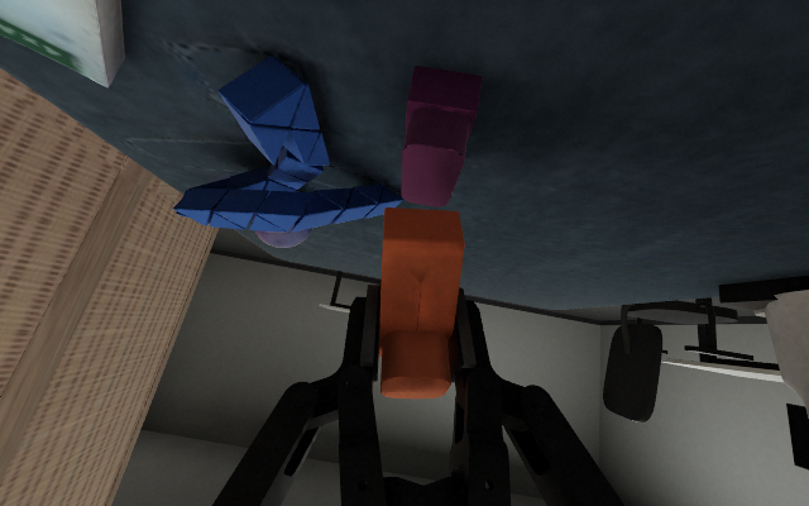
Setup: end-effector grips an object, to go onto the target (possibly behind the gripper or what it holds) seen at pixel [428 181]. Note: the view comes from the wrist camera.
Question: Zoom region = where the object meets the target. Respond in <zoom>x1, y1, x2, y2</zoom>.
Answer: <zoom>240, 80, 640, 480</zoom>
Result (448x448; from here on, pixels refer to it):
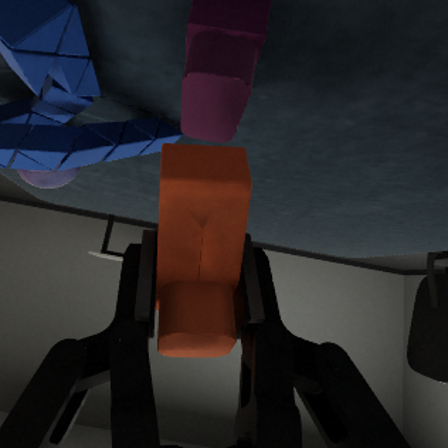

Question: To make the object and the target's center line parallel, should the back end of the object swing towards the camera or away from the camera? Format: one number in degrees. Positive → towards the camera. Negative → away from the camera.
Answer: -26

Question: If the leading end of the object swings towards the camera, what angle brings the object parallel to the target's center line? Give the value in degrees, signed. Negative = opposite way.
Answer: +26

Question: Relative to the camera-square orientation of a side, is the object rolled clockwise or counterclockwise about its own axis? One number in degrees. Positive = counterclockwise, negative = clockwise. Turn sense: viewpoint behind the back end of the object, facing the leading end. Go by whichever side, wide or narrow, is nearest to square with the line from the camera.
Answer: -7

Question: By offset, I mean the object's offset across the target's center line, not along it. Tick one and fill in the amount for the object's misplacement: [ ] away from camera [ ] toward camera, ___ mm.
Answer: Away from camera, 2 mm

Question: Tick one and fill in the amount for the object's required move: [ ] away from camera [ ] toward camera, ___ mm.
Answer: Toward camera, 2 mm

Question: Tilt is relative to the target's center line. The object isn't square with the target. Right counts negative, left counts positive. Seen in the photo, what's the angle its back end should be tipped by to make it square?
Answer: 9°

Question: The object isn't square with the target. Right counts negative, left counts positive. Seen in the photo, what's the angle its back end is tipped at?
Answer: -9°
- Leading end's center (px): [195, 199]
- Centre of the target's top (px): [210, 114]
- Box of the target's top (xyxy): [179, 69, 257, 145]
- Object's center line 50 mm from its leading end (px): [199, 312]
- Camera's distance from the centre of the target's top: 16.0 cm
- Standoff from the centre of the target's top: 41 mm
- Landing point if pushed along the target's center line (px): [210, 116]
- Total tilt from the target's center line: 28°
